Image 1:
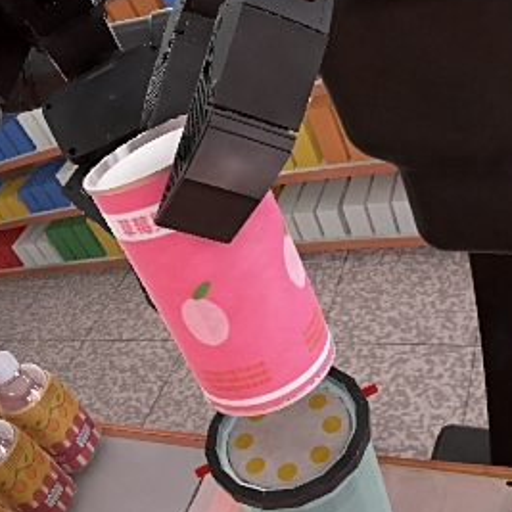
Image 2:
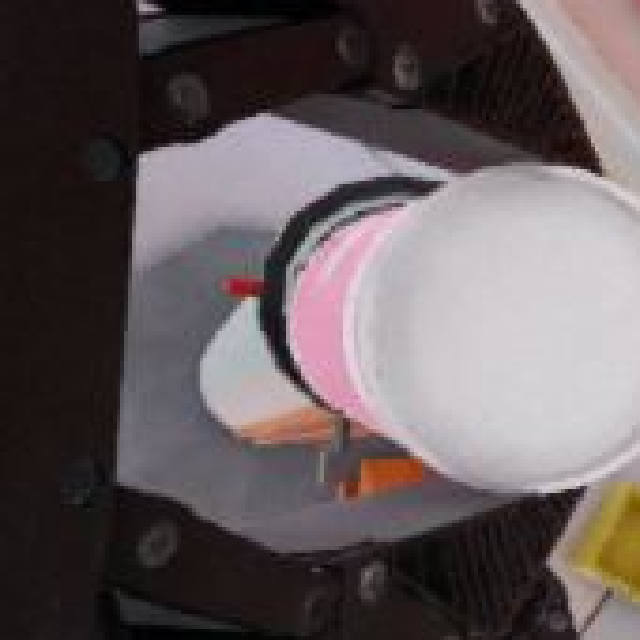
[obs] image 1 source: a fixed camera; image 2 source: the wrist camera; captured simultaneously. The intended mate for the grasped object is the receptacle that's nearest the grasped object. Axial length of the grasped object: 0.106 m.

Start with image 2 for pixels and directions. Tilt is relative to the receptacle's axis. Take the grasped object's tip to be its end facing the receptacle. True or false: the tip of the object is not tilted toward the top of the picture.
False
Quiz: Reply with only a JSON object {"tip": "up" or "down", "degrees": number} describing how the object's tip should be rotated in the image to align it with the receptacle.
{"tip": "down", "degrees": 8.0}
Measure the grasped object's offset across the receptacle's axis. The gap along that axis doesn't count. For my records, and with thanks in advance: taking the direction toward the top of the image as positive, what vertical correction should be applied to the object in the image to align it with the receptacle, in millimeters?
+10.4 mm
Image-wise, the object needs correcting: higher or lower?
Higher
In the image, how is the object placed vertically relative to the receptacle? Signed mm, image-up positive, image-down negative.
-10.4 mm
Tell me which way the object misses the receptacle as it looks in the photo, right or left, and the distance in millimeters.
Left, 4.7 millimeters
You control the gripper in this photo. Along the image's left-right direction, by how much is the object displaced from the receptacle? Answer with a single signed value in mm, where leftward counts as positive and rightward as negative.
+4.7 mm
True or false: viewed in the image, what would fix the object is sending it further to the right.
True
